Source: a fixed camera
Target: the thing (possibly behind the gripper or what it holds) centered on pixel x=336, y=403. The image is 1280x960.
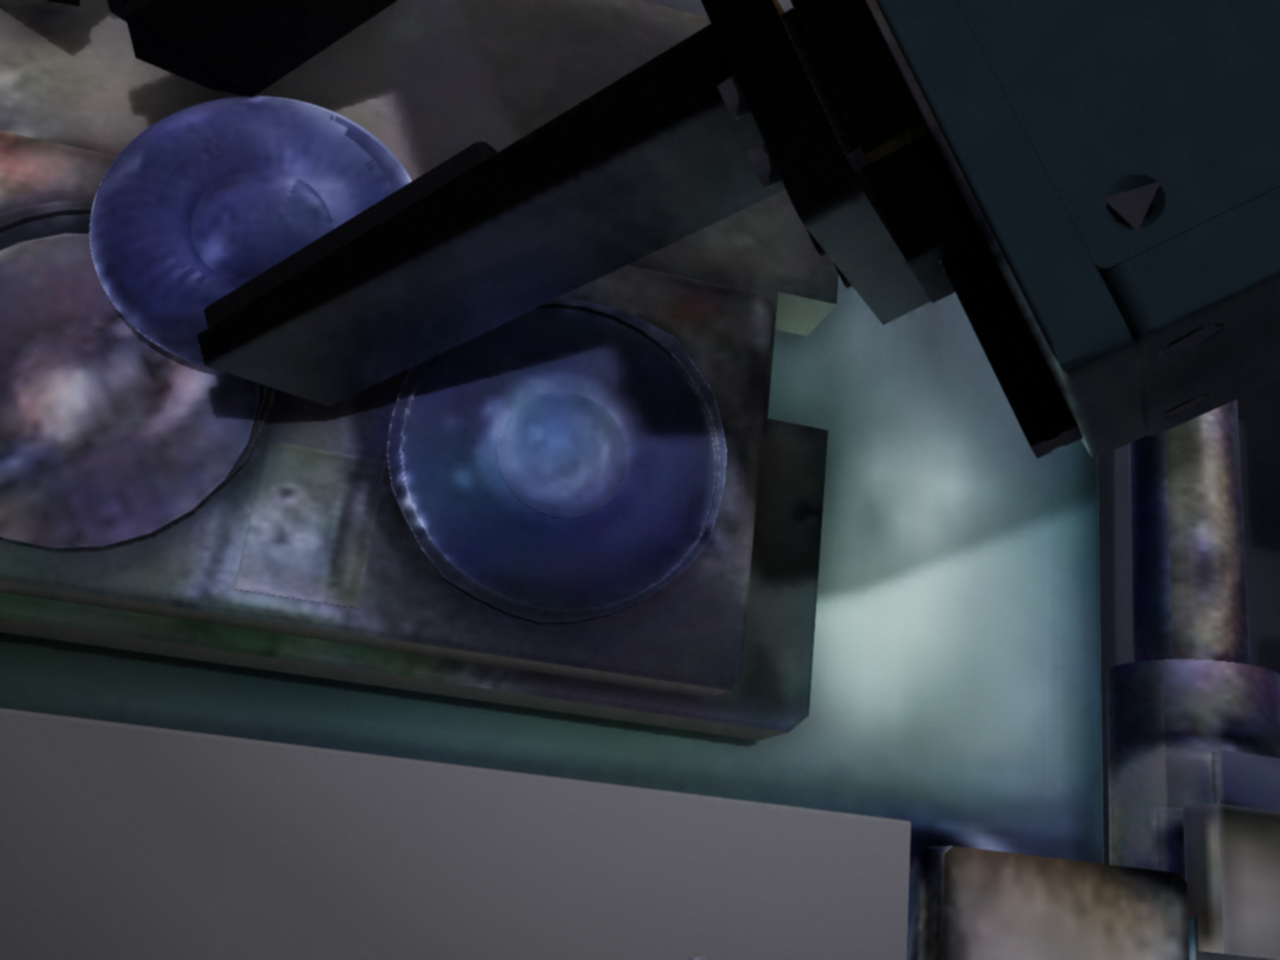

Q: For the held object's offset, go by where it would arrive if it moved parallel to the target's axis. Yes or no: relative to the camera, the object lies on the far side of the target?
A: Yes

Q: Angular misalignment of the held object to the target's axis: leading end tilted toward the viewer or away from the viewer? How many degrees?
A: 5 deg toward

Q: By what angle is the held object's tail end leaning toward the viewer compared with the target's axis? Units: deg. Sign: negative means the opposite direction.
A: -5

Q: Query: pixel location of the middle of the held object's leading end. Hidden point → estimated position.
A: x=262, y=229

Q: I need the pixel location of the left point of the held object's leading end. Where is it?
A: x=89, y=233

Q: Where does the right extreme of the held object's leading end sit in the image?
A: x=425, y=226

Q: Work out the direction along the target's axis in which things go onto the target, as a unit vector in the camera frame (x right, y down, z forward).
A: [-0.23, 0.28, 0.93]

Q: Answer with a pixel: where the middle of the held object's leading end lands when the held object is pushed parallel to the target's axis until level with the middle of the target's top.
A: x=264, y=243
